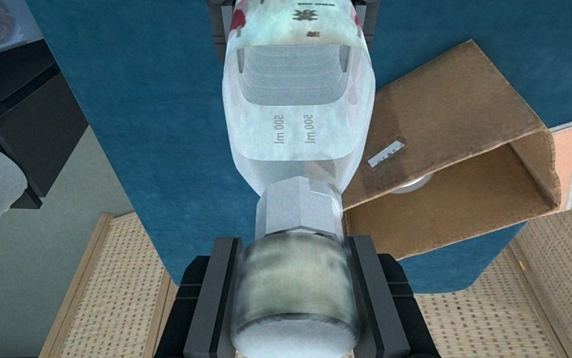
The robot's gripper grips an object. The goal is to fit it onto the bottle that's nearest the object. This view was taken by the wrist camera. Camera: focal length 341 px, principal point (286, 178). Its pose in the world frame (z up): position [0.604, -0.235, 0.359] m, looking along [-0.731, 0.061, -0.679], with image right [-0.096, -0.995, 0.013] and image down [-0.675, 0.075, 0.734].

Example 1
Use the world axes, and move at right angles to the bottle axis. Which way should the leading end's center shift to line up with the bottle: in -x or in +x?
+x
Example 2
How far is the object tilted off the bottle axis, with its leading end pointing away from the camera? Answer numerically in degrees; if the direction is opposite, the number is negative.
+5
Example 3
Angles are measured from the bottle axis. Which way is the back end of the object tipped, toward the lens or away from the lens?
Toward the lens
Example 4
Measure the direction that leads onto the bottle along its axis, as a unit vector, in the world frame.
[0.00, 0.00, -1.00]
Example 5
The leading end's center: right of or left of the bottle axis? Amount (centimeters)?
Left, 0.2 cm
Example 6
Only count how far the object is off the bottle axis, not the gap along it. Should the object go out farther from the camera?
No
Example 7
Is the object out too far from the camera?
Yes
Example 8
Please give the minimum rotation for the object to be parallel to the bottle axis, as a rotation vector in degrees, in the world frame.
[0, -5, 0]
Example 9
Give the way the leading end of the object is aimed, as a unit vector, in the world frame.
[-0.08, 0.00, -1.00]
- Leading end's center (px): (293, 267)
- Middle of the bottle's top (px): (299, 251)
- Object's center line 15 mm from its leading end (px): (294, 318)
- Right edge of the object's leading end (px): (350, 265)
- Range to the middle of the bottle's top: 10.1 cm
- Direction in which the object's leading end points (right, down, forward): [-0.01, -0.68, 0.74]
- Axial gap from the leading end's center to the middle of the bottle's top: 0.4 cm
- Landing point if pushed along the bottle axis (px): (292, 254)
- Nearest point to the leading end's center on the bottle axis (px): (300, 264)
